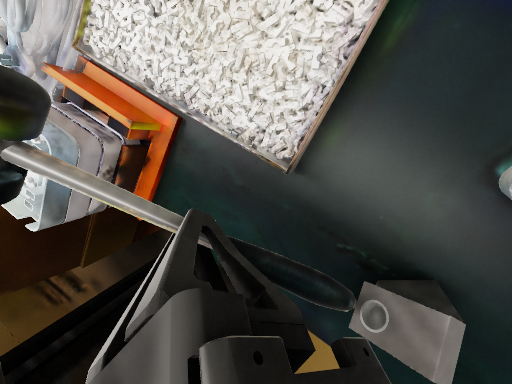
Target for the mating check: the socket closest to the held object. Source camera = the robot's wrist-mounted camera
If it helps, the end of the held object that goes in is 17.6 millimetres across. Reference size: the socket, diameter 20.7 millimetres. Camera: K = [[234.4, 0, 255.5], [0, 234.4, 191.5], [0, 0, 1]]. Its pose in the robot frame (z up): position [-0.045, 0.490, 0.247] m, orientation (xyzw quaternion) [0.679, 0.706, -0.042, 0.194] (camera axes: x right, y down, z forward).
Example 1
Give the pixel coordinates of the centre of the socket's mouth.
(373, 315)

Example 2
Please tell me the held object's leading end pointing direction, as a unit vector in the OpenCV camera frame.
[0.77, 0.47, 0.43]

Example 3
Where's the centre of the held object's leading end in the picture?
(353, 303)

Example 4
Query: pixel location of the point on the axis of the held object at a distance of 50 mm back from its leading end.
(314, 286)

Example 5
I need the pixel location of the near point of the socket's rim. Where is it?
(386, 321)

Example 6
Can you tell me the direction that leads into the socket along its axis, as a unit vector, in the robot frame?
[0.55, 0.62, -0.56]

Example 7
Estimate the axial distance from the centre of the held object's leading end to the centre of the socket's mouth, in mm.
10.6 mm

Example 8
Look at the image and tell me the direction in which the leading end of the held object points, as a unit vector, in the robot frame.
[0.55, 0.62, -0.55]

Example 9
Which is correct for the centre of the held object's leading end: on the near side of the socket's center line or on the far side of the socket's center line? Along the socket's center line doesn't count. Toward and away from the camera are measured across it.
far side

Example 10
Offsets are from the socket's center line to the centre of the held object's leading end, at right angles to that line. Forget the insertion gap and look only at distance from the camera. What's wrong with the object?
Too far from the camera.

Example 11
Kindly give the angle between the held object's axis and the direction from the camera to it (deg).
35°

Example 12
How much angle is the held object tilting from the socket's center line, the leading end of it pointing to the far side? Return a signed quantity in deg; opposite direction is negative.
-1

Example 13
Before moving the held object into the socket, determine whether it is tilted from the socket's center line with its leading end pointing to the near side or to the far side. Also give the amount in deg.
near side, 1°

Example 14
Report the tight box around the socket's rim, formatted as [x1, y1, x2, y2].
[362, 302, 386, 329]

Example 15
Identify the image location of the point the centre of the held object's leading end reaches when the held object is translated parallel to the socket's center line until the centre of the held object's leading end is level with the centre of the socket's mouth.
(360, 306)

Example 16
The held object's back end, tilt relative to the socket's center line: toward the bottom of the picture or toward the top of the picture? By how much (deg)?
0°
